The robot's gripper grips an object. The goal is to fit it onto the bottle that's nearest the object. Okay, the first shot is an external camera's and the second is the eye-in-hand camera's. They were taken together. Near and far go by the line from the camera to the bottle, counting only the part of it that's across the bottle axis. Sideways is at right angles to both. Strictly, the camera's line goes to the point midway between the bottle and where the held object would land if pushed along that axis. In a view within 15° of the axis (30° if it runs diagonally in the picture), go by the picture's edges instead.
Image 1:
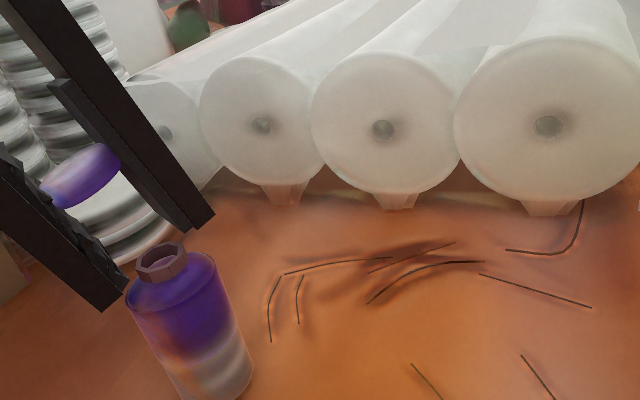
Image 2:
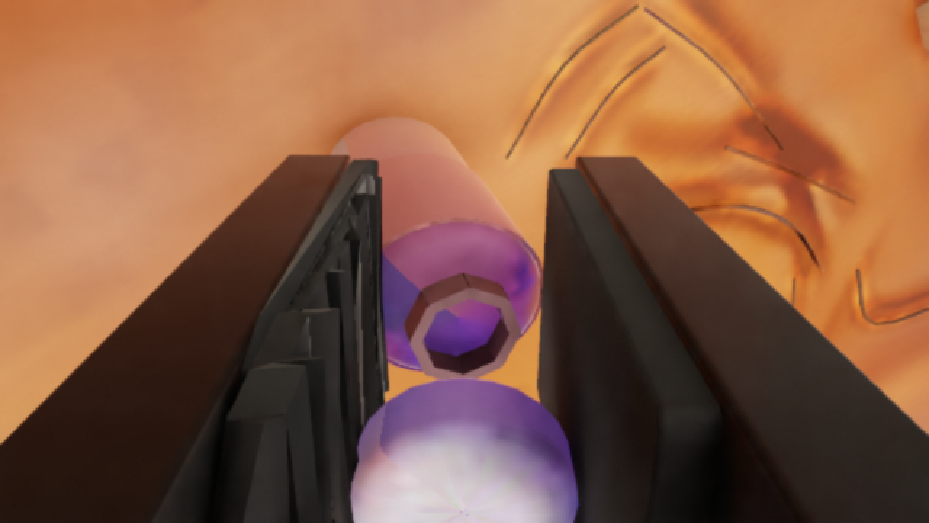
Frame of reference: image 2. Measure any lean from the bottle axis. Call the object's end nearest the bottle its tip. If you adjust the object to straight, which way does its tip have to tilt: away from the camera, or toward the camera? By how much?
Toward the camera, 9 degrees
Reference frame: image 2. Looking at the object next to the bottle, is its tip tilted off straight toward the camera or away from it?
Its tip is tilted off away from the camera.
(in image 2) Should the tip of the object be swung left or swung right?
It should be swung left.
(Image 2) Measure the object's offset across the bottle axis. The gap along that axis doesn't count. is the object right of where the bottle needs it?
no
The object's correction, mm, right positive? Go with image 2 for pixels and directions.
4.6 mm
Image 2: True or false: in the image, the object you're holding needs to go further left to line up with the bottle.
False
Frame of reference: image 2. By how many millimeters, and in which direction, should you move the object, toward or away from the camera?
6.8 mm away from the camera
